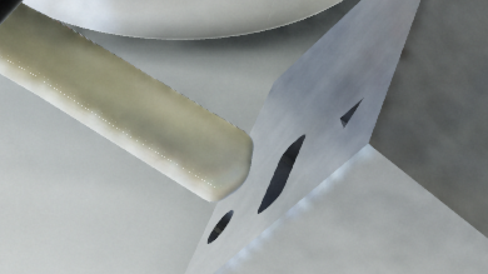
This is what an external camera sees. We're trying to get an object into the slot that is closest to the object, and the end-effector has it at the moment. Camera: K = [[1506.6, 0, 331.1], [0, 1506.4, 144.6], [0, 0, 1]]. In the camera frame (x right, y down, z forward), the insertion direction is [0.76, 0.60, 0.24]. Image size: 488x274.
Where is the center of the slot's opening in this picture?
(281, 173)

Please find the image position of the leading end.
(247, 177)

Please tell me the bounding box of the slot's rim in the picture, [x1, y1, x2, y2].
[258, 134, 305, 213]

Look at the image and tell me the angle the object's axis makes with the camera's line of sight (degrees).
85

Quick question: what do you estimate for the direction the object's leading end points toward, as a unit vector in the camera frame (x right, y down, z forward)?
[0.85, 0.52, 0.13]

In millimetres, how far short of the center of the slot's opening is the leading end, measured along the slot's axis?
3.2 mm

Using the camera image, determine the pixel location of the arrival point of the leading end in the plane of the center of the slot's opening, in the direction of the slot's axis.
(266, 191)

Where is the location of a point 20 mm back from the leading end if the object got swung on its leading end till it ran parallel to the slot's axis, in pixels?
(129, 86)

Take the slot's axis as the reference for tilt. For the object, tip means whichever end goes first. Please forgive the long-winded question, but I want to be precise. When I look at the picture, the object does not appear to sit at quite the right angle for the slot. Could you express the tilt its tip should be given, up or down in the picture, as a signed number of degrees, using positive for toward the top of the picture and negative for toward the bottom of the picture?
-6°

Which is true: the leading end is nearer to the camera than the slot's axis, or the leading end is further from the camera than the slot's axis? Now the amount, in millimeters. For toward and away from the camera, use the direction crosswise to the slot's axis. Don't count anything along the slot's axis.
0.9 mm further

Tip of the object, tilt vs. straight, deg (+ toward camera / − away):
7°

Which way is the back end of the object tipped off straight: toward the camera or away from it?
The back end is tipped away from the camera.

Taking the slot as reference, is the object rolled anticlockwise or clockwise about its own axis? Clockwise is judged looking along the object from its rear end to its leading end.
Clockwise

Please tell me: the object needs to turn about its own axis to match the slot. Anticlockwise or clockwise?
Anticlockwise

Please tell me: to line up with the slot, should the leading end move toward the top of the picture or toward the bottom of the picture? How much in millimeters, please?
3.3 mm up

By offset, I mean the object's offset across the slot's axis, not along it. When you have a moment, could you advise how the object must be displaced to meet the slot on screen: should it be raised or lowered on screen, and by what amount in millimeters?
Raised, 3.3 mm
